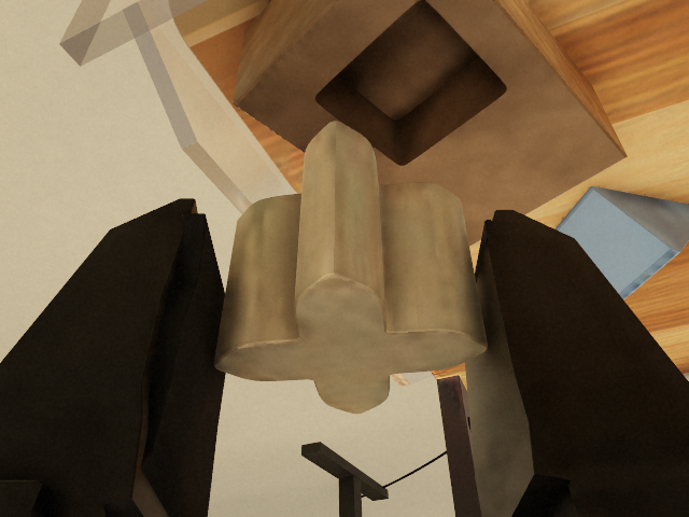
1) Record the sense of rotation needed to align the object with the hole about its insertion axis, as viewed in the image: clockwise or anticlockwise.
clockwise
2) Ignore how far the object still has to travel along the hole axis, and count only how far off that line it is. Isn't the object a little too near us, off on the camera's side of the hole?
Yes
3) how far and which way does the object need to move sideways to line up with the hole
12.3 mm right
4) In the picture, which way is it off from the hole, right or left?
left
